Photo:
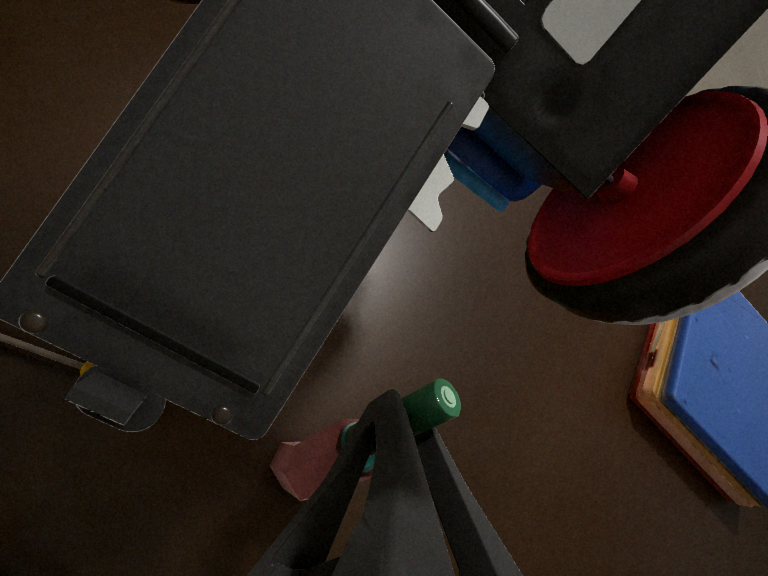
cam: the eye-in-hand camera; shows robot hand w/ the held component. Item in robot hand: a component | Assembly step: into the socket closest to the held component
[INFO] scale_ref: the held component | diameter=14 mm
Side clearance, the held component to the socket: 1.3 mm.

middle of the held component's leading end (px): (357, 442)
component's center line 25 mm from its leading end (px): (399, 421)
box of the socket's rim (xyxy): [344, 426, 375, 467]
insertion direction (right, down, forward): [-0.67, 0.52, 0.53]
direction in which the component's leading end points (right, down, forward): [-0.68, 0.53, 0.51]
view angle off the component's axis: 44 degrees
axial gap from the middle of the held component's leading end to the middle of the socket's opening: 0.0021 m
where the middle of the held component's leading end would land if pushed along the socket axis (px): (354, 444)
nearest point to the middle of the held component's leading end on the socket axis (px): (363, 445)
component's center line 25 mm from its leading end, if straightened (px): (399, 422)
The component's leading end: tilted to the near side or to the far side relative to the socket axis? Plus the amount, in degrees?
1 degree to the near side
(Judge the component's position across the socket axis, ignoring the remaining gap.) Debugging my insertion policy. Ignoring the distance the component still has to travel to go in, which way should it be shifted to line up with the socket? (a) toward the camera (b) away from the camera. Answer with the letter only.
b
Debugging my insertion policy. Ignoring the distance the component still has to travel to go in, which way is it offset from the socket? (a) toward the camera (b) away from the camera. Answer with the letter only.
a
